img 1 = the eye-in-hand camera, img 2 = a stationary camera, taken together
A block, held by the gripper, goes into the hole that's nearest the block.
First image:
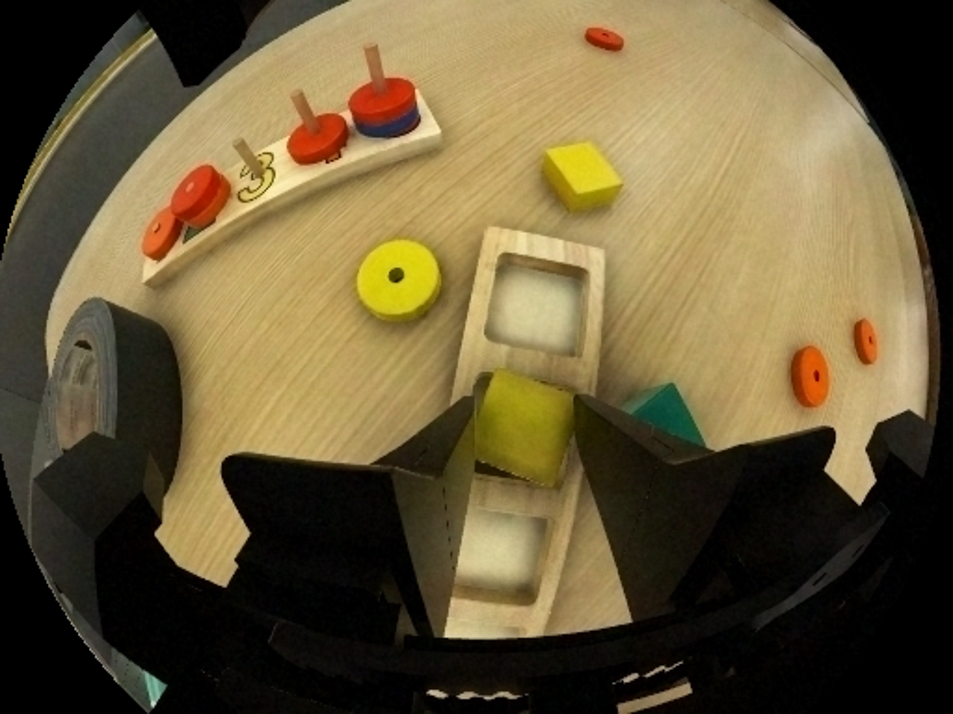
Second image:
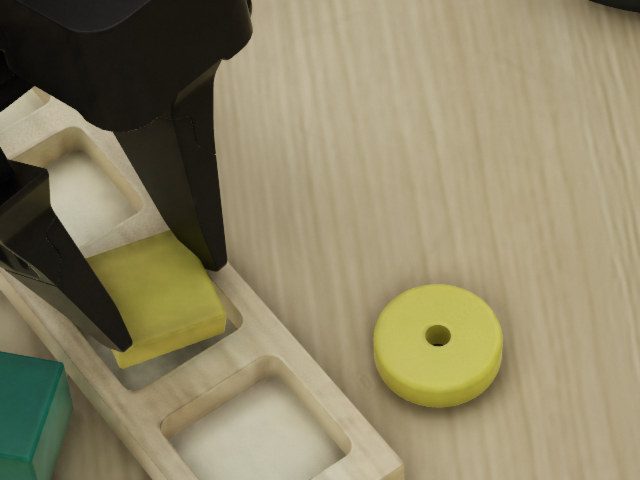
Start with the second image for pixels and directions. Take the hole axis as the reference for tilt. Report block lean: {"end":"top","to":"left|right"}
{"end":"top","to":"right"}
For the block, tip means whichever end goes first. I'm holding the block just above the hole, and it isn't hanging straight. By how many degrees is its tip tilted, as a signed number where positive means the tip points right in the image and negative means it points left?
-6°
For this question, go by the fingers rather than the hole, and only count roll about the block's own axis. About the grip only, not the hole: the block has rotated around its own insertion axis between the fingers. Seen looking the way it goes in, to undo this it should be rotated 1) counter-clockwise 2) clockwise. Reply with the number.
1
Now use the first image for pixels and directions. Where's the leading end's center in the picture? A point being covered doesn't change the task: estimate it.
[521, 429]
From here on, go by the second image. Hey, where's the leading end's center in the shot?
[151, 305]
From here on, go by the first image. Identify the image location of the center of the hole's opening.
[520, 431]
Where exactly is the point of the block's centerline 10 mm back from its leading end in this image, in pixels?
[524, 425]
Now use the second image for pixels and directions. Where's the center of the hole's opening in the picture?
[151, 311]
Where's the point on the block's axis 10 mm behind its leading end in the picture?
[152, 288]
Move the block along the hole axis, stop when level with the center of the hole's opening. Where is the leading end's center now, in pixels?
[153, 312]
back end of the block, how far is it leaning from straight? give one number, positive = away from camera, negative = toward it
-6°
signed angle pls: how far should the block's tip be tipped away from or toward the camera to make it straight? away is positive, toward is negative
-6°
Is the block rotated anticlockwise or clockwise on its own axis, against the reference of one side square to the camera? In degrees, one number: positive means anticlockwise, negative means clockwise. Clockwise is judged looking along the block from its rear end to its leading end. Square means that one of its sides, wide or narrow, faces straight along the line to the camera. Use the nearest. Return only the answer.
25
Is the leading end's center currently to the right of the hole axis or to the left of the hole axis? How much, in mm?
Right, 0.4 mm
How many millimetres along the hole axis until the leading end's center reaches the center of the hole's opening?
3.6 mm
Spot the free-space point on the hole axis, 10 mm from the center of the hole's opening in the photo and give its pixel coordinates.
[148, 291]
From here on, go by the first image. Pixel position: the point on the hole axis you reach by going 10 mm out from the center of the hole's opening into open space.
[523, 432]
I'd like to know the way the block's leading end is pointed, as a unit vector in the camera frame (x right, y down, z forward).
[0.03, 0.33, 0.94]
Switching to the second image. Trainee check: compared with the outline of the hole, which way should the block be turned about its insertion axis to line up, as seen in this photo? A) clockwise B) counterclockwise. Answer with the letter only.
B
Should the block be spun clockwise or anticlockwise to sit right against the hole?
anticlockwise
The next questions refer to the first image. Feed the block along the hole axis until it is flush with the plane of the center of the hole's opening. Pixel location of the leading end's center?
[520, 429]
